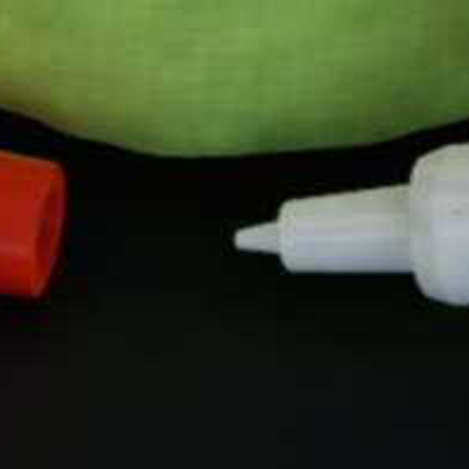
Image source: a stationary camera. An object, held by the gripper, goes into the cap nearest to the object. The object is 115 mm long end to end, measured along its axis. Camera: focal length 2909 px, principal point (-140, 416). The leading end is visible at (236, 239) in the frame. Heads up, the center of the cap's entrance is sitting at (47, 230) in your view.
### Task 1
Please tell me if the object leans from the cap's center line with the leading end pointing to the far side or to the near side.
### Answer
far side
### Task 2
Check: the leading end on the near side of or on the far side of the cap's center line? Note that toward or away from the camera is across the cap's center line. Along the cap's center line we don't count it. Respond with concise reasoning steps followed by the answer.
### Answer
Leading end at (236, 239), cap at (47, 230)
Gap along the axis ≈ 22.7 mm
Pushed straight in, it lands at (46, 209)
Its miss has a component of 4.5 px to the near side
Scale that way ≈ 1.72 px/mm
Offset = 4.5 / 1.72 = 2.6 mm
So: near side
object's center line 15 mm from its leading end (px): (363, 231)
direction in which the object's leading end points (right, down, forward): [-0.90, 0.04, 0.43]
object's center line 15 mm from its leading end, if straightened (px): (365, 260)
